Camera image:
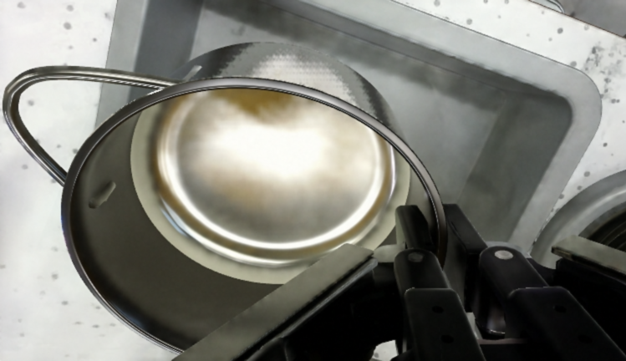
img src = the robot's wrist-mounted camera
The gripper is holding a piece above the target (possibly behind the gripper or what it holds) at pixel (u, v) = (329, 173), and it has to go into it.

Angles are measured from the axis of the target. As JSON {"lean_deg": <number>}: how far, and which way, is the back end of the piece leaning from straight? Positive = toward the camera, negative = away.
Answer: {"lean_deg": -12.7}

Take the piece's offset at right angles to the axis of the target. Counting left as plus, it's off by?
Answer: 27.0 mm

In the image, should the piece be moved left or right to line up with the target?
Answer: Right

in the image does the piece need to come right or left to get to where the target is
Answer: right

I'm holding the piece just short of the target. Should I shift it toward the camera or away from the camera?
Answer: I should shift it away from the camera.

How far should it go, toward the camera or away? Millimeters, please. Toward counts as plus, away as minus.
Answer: -14.5 mm
